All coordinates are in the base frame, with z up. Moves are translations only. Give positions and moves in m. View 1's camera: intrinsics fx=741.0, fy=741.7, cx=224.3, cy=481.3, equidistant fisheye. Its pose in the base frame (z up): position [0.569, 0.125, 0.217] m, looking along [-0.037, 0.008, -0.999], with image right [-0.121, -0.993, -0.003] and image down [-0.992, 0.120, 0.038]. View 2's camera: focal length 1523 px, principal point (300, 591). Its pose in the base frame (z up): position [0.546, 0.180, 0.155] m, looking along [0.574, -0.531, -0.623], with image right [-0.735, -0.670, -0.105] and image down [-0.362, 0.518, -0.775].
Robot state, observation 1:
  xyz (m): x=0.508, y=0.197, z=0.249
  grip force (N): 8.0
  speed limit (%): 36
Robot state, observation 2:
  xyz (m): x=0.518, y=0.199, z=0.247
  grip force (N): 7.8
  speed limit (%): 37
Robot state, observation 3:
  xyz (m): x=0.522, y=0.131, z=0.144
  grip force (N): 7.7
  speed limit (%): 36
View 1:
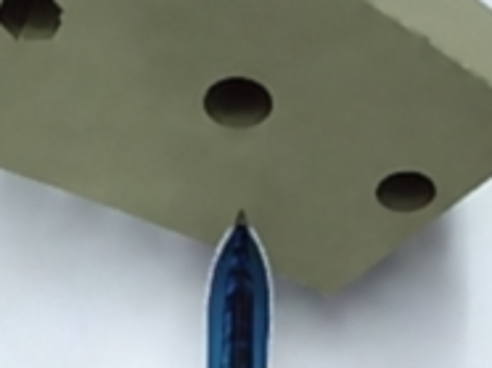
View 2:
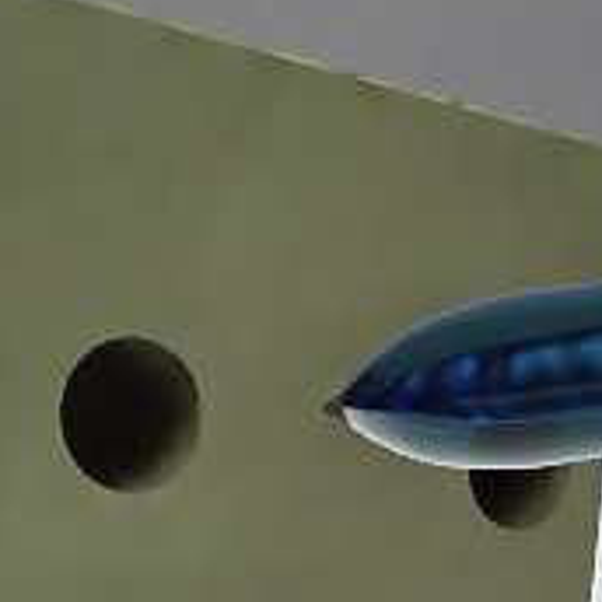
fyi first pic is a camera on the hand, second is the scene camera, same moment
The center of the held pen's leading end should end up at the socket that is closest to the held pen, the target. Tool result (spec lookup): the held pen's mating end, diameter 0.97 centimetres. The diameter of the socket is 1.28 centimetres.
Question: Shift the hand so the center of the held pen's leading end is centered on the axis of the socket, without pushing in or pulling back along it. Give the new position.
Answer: x=0.522, y=0.133, z=0.144
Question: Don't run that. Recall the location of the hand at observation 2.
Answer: x=0.518, y=0.199, z=0.247
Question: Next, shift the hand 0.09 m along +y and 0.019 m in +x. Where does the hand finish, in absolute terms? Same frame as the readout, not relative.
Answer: x=0.541, y=0.221, z=0.144
